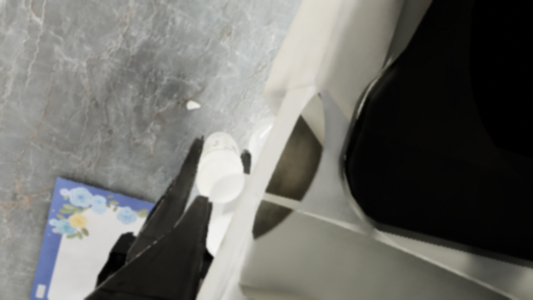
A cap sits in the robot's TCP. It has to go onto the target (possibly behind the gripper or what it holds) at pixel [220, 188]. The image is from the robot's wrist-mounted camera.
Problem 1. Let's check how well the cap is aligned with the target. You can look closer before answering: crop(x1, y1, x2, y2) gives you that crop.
crop(170, 140, 290, 260)
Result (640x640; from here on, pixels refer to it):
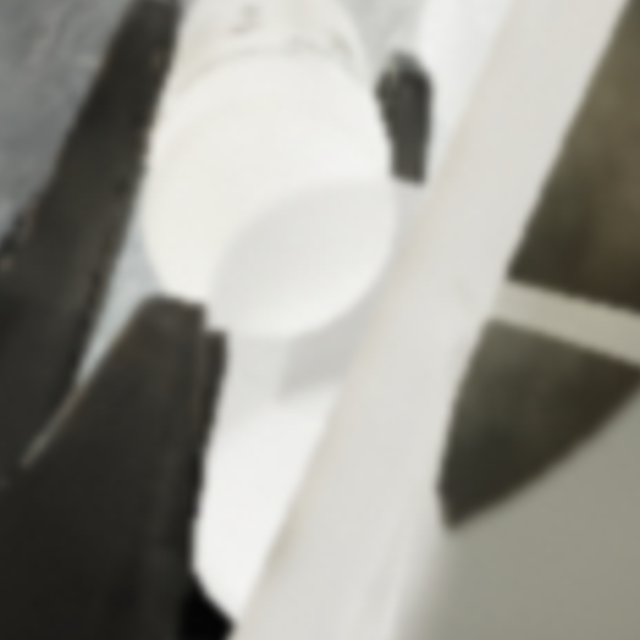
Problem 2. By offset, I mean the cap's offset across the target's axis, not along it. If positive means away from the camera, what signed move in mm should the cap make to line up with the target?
+2 mm
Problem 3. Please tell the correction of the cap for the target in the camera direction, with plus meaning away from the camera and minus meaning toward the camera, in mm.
+2 mm
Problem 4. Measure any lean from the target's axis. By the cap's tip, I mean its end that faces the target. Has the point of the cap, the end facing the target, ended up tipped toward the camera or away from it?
Toward the camera
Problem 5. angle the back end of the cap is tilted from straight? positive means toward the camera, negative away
-4°
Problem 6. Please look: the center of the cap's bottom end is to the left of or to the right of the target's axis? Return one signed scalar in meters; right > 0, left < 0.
0.008
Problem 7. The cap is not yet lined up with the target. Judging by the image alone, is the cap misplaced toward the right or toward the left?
Toward the right
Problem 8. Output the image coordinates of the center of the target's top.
(267, 260)
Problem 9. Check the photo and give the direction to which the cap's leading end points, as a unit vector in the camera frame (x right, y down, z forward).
[-0.09, -0.42, 0.90]
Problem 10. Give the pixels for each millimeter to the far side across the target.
9.8
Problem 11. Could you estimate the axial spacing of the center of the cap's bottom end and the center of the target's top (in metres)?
0.012
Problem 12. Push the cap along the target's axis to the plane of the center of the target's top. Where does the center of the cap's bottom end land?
(358, 242)
